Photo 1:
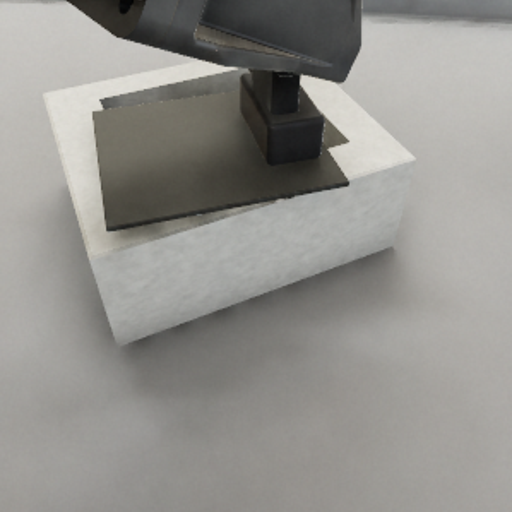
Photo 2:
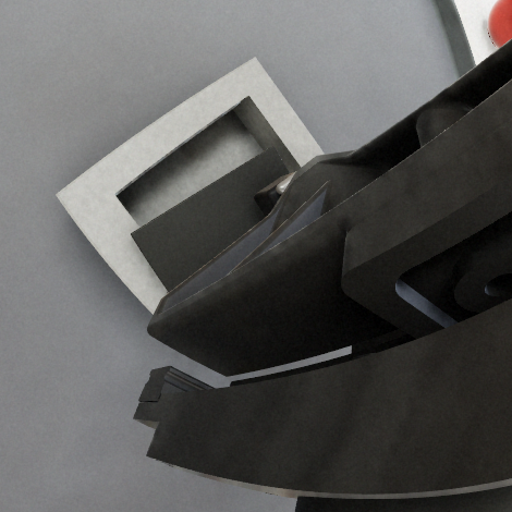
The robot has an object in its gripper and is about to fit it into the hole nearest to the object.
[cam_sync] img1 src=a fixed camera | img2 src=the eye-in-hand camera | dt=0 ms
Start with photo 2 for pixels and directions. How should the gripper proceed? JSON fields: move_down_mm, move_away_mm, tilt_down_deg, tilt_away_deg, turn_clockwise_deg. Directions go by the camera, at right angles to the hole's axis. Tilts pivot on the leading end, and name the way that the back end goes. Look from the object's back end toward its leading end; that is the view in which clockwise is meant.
{"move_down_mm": -20.6, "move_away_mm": -4.4, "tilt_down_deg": 1, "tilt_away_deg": 0, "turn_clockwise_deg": -8}
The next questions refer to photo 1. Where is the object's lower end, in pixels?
[211, 148]
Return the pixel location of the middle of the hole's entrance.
[218, 119]
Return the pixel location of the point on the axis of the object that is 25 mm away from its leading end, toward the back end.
[207, 79]
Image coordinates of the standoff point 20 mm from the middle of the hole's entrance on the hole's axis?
[215, 69]
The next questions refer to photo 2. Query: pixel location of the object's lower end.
[245, 249]
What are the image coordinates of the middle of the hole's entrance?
[231, 199]
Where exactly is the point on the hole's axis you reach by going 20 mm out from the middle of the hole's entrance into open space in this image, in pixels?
[249, 196]
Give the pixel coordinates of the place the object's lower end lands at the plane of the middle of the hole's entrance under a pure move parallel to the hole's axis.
[242, 249]
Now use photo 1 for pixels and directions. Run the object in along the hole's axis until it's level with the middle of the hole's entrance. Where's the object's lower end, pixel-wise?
[211, 156]
